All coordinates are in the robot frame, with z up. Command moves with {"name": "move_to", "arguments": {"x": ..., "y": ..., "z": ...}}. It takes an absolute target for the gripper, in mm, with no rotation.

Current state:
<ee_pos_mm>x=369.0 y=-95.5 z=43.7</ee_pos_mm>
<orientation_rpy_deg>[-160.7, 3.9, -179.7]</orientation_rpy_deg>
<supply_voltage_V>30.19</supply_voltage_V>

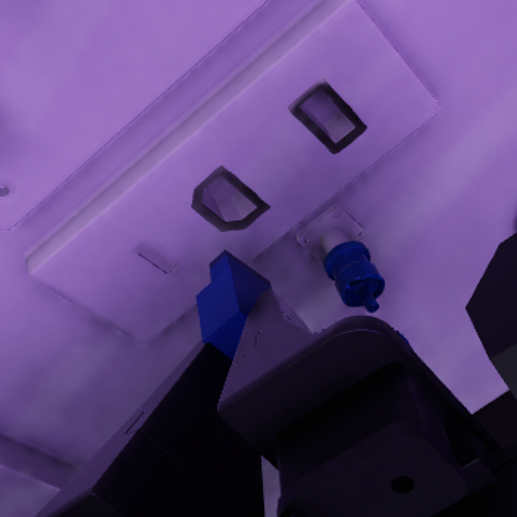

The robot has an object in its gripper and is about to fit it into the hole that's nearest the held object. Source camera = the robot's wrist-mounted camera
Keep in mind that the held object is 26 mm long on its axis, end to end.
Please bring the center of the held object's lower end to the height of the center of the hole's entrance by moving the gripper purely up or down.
{"name": "move_to", "arguments": {"x": 369.0, "y": -95.5, "z": 16.1}}
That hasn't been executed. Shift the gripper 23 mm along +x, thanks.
{"name": "move_to", "arguments": {"x": 392.0, "y": -95.5, "z": 43.7}}
